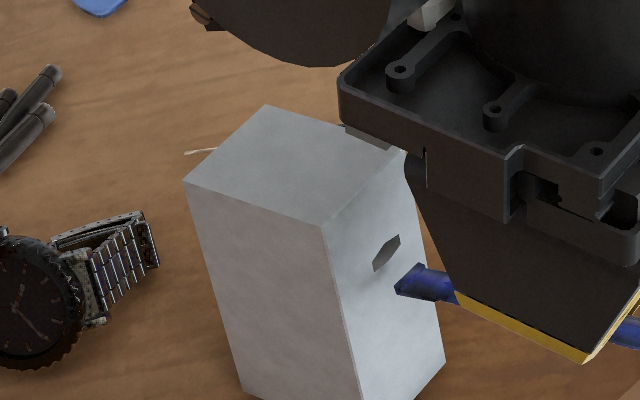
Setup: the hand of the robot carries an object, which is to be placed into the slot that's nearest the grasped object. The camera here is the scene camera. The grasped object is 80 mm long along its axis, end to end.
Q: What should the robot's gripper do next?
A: Tilt the object's back end 5° down in the image and 7° away from the camera, pivoting on its leading end. Move the object 4.7 mm up in the image and 0.7 mm away from the camera. Then push it straight in.
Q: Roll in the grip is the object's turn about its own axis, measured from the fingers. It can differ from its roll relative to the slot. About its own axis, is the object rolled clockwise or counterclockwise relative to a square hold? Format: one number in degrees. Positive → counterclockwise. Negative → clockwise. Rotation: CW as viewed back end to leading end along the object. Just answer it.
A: -2
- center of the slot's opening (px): (386, 252)
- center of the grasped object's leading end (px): (406, 278)
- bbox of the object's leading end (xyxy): [392, 261, 420, 295]
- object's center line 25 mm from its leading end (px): (482, 295)
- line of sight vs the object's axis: 52°
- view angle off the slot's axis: 58°
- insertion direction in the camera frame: [-0.79, -0.26, 0.56]
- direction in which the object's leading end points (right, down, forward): [-0.74, -0.14, 0.66]
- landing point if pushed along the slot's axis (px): (379, 268)
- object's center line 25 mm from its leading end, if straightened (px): (486, 305)
